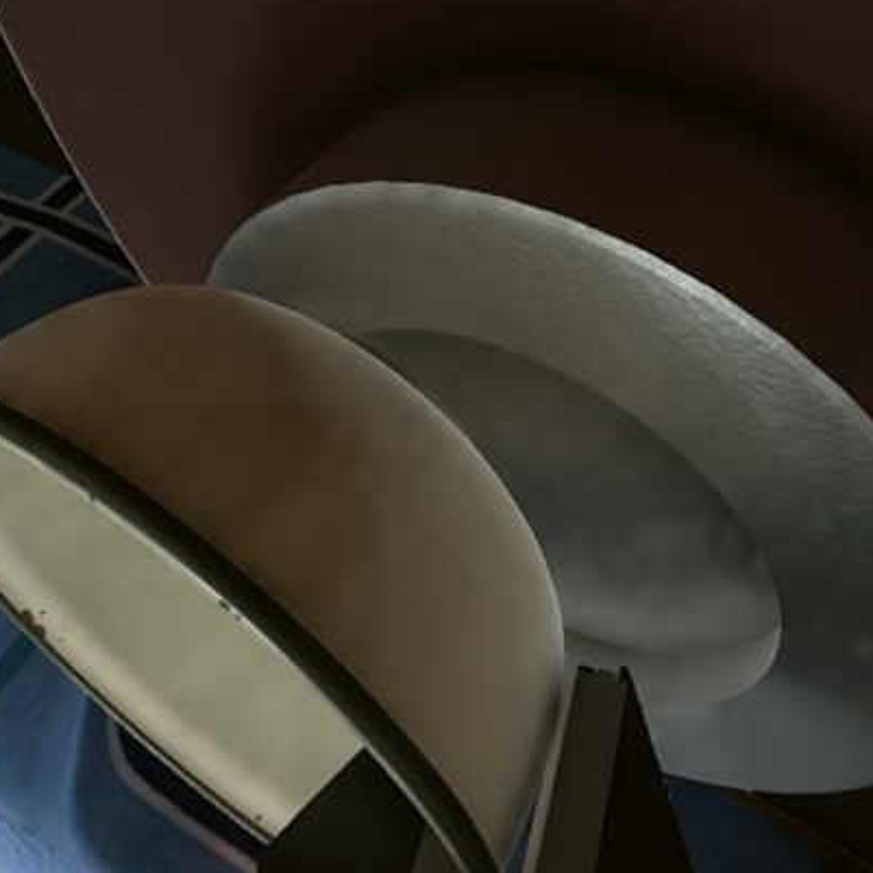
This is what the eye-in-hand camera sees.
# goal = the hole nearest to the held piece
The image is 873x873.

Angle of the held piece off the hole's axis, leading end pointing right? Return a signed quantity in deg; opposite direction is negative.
1
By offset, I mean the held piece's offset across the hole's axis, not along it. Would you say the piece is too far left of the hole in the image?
Yes
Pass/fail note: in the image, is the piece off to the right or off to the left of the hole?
Off to the left
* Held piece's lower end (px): [364, 448]
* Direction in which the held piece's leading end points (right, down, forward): [0.59, -0.65, 0.47]
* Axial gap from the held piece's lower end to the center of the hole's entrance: 1 mm
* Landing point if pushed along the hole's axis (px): [368, 443]
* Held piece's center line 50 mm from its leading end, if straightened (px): [165, 687]
